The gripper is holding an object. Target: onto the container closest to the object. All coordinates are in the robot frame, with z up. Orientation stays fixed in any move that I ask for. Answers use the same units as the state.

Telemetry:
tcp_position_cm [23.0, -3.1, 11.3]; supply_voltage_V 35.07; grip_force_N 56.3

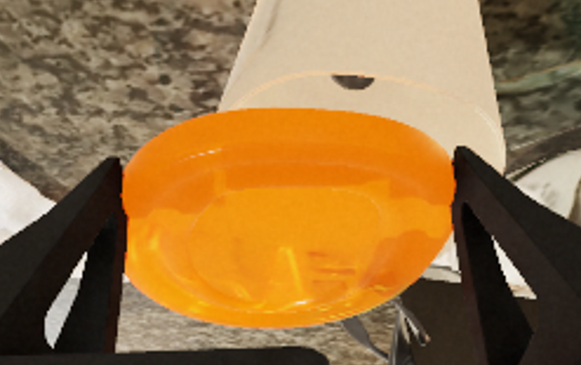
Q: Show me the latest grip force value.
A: 56.3 N
